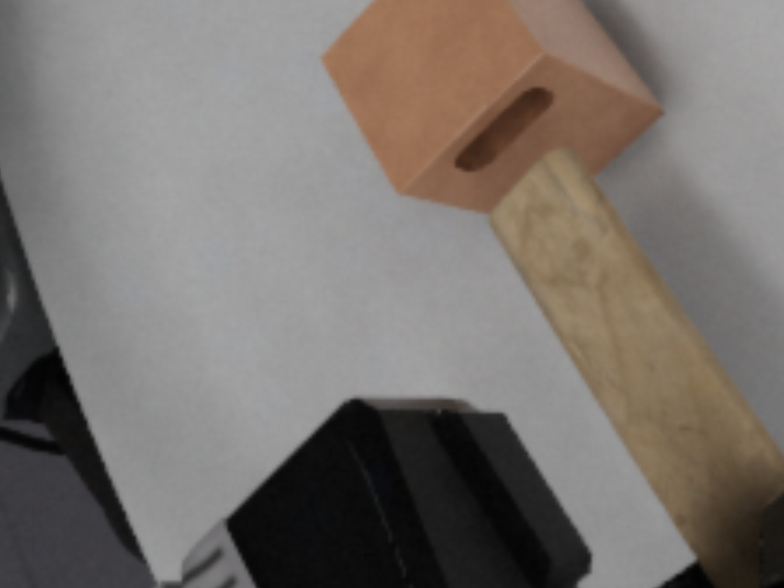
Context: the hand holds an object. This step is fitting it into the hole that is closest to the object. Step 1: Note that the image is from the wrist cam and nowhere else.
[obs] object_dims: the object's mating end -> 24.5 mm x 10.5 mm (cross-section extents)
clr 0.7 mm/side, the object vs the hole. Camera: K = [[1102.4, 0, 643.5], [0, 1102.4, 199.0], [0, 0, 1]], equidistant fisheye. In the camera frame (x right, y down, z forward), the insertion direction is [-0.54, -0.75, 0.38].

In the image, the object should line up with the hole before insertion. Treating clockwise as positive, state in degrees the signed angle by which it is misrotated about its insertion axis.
-6°
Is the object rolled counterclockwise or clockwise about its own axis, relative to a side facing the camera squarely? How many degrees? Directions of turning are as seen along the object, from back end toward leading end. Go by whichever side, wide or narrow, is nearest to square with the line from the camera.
27° counterclockwise
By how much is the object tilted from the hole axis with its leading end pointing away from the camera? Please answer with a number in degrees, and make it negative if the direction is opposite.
5
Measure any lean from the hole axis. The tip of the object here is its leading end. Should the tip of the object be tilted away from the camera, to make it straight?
No
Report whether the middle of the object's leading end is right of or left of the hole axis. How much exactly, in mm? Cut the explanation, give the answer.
1.9 mm left
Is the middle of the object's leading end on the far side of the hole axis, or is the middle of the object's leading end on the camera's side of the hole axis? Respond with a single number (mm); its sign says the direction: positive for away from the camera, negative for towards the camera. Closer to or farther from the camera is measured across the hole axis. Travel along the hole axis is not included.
5.3
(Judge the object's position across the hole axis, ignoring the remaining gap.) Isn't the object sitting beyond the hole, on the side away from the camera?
Yes
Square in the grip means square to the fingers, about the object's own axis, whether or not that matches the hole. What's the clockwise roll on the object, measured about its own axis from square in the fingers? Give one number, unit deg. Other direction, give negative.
-6
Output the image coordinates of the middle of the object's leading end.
[530, 185]
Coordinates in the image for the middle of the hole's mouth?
[504, 130]
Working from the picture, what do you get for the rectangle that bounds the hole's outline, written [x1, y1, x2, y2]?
[454, 87, 554, 171]
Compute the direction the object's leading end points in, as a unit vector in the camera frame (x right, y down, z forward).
[-0.51, -0.73, 0.45]
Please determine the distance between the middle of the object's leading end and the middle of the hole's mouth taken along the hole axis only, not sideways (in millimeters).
11.6
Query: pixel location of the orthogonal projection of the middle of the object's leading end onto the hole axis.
[531, 171]
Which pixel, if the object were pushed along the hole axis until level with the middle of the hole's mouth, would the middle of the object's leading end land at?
[503, 145]
